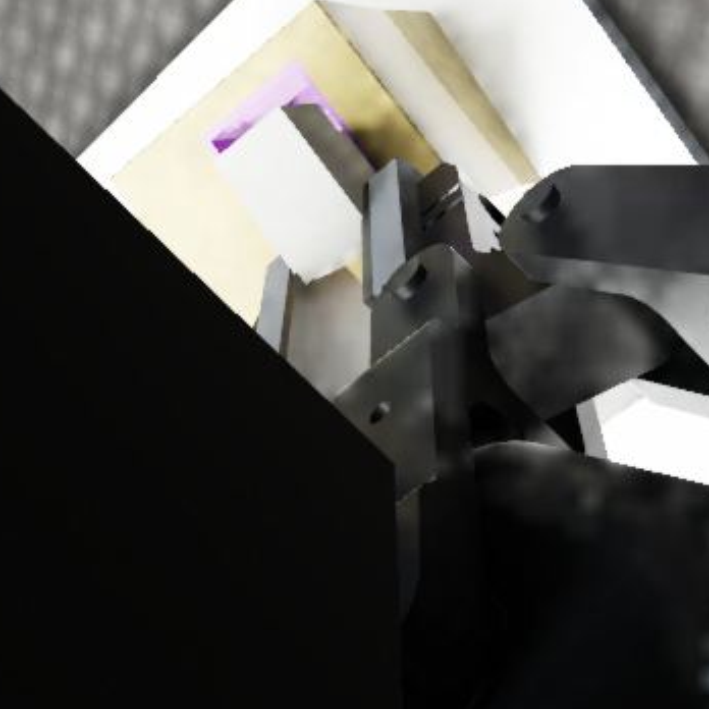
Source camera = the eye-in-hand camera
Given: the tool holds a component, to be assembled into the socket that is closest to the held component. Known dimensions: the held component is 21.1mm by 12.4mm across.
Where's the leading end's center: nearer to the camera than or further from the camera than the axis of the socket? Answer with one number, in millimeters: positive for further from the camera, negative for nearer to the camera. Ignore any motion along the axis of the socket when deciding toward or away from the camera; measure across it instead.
-7
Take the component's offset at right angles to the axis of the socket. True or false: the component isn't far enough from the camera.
True
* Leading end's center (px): (348, 179)
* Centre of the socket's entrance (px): (304, 173)
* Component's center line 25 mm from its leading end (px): (294, 195)
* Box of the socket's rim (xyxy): [210, 67, 401, 279]
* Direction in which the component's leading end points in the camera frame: [0.29, 0.01, 0.96]
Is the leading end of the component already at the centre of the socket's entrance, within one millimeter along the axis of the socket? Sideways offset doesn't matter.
Yes
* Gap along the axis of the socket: 1 mm
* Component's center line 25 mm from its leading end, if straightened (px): (293, 192)
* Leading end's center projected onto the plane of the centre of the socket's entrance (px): (350, 179)
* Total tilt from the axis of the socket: 1°
